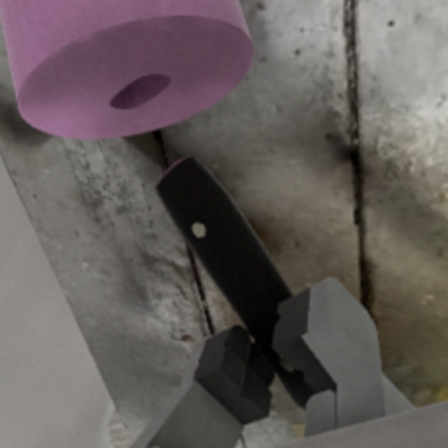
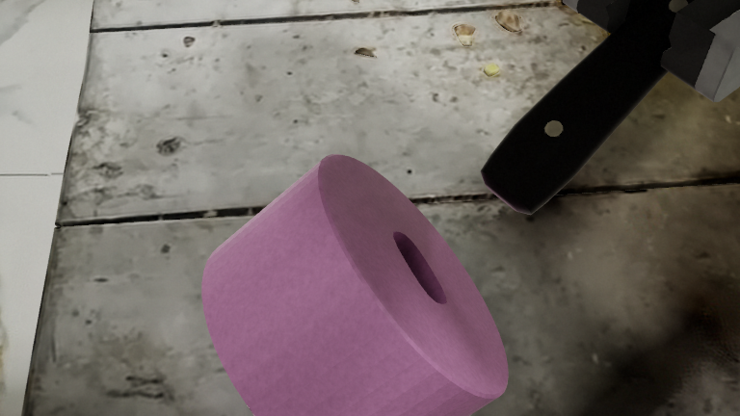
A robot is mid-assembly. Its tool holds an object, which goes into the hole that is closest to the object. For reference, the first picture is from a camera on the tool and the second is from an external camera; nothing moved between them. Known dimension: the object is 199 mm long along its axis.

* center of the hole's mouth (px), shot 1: (139, 92)
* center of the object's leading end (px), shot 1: (172, 167)
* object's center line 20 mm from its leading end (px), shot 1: (211, 226)
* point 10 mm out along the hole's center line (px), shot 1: (147, 123)
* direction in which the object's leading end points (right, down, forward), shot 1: [-0.53, -0.83, 0.19]
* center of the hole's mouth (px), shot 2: (419, 267)
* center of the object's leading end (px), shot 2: (497, 196)
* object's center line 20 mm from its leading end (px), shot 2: (558, 137)
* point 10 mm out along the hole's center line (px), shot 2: (451, 243)
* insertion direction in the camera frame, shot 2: [-0.75, 0.59, 0.31]
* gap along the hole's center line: 25.1 mm
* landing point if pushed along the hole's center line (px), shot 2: (416, 256)
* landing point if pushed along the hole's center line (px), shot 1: (151, 88)
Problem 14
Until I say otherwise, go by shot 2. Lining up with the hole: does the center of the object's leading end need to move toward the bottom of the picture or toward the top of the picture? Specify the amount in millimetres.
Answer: down, 2.5 mm
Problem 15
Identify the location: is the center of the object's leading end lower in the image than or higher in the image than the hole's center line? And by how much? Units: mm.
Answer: higher, 2.5 mm
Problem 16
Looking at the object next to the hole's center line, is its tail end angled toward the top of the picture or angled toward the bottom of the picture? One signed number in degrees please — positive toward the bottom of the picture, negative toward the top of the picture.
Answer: -7.8
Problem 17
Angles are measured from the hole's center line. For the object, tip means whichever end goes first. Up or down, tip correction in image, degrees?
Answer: Up 7.8°
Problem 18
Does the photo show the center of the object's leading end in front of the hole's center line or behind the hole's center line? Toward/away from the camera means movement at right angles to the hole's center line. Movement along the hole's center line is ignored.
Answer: behind
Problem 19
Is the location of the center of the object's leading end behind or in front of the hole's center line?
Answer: behind
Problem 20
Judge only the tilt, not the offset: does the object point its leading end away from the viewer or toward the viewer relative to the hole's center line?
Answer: toward
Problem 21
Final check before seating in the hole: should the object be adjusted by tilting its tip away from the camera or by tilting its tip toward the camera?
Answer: It should be adjusted by tilting its tip 15.6° away from the camera.
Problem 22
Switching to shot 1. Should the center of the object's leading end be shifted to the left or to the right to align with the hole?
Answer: left
